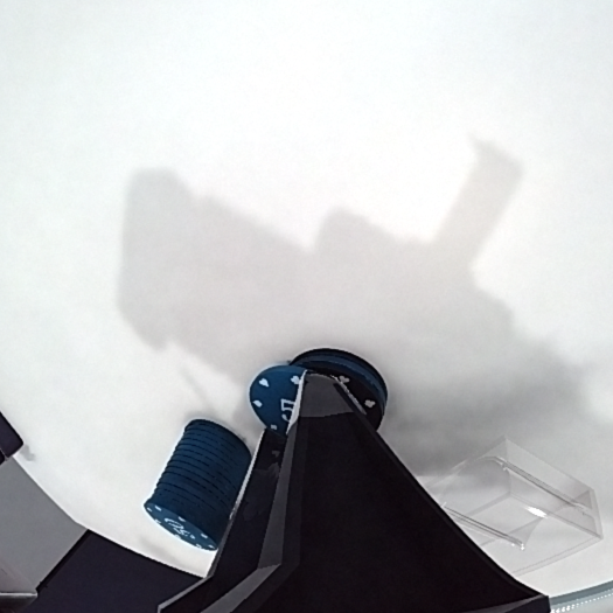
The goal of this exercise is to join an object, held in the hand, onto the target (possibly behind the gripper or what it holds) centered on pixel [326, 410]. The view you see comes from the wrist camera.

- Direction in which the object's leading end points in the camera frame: [0.43, -0.44, 0.79]
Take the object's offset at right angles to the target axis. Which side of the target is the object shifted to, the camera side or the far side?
The camera side, 1.0 mm.
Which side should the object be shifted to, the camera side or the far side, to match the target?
The far side, 1.0 mm.
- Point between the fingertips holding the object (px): x=299, y=409
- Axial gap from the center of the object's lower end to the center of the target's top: 3.9 mm
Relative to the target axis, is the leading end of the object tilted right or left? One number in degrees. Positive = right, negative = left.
2
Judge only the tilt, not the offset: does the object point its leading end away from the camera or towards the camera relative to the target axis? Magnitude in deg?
3° towards
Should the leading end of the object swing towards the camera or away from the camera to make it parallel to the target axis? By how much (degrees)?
3° away
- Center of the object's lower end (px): x=304, y=408
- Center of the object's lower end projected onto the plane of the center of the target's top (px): x=307, y=400
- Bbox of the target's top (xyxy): [274, 367, 381, 444]
